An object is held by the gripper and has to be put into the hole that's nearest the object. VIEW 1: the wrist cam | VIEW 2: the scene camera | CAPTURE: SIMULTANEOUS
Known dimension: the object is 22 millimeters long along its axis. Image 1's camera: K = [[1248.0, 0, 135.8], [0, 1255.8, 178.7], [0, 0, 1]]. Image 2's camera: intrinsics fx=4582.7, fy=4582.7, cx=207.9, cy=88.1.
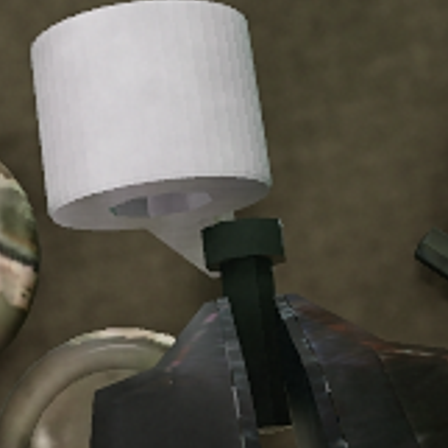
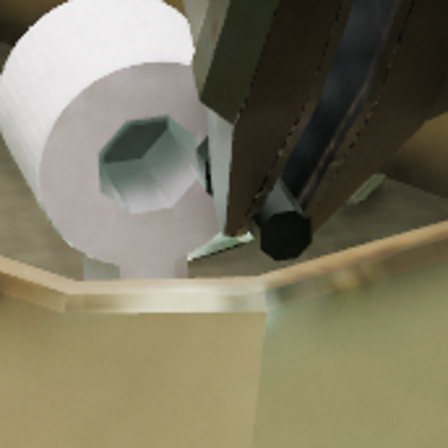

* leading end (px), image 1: (241, 227)
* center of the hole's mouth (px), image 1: (160, 205)
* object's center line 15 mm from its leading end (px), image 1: (258, 366)
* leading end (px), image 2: (235, 157)
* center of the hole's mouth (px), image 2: (148, 164)
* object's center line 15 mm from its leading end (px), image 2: (270, 211)
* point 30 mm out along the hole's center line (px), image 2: (222, 284)
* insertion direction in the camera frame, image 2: [-0.26, -0.40, 0.88]
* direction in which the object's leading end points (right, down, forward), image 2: [-0.24, -0.37, 0.90]
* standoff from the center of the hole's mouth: 4.2 mm
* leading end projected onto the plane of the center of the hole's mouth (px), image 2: (224, 142)
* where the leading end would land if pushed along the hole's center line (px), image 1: (236, 190)

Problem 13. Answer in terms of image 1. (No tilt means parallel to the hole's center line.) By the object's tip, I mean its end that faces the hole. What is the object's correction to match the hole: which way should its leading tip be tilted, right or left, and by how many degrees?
Left, 1.5 degrees

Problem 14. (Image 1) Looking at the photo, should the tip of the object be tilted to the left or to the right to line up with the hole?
To the left.

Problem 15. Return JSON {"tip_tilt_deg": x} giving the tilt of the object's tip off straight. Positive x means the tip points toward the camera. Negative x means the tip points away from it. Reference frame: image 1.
{"tip_tilt_deg": -1.9}

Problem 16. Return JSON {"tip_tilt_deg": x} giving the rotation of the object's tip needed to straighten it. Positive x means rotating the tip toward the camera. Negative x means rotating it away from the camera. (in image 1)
{"tip_tilt_deg": 1.9}

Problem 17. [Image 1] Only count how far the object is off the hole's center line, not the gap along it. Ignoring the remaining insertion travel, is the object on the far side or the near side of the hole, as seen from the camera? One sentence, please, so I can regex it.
It is on the near side.

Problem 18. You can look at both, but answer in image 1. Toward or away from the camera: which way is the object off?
Toward the camera
